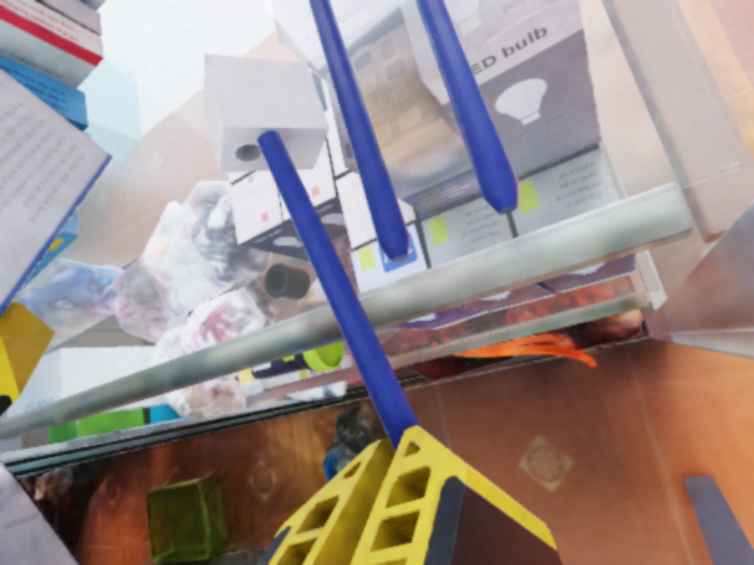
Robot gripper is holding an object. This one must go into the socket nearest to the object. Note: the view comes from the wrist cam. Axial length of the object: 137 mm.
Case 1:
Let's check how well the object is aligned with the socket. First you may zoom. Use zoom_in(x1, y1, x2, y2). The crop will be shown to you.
zoom_in(170, 70, 330, 230)
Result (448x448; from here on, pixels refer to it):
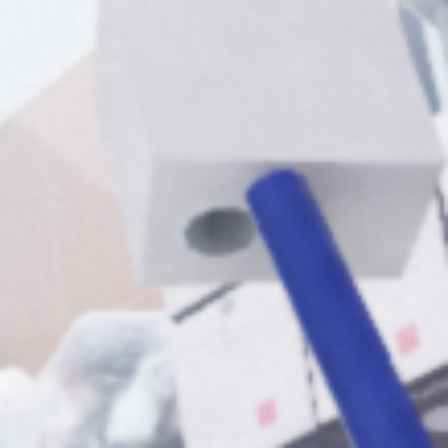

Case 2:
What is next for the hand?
Tilt the object's back end 8° left and 6° towards the camera, pivoting on its leading end. Shift the object 8 mm left and 8 mm away from the camera. Then slide it straight in.
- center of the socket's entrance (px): [221, 232]
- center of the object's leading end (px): [275, 190]
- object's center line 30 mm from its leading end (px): [373, 403]
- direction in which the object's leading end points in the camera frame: [-0.43, -0.89, 0.17]
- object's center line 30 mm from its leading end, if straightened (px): [337, 402]
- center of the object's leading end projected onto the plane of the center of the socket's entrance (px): [271, 177]
